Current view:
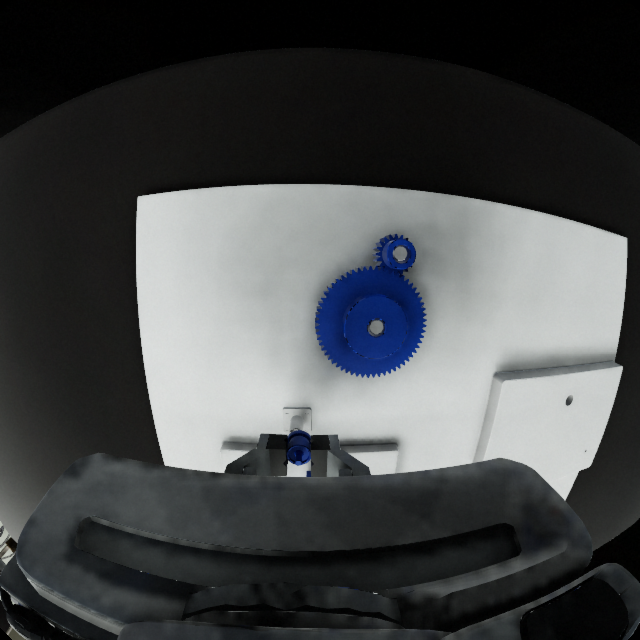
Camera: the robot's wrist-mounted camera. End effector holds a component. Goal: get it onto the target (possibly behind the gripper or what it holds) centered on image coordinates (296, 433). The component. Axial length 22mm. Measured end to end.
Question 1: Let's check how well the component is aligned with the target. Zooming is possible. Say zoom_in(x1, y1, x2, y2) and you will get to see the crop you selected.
zoom_in(250, 370, 350, 470)
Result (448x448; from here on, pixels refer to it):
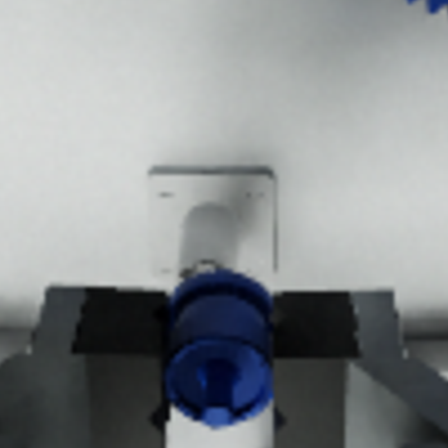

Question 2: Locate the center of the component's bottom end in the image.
(221, 316)

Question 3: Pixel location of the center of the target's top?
(206, 285)

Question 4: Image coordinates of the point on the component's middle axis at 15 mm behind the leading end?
(218, 382)

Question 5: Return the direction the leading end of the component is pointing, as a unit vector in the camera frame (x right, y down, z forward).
[-0.04, -0.16, 0.99]

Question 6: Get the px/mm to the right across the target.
7.8

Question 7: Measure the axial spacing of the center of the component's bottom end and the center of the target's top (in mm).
4.8

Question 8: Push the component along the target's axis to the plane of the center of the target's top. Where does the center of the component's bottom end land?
(223, 296)

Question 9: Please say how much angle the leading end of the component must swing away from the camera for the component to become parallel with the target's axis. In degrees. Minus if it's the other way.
-2

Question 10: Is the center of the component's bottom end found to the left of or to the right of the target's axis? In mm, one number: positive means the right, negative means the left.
2.3

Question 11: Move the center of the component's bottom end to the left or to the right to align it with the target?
left
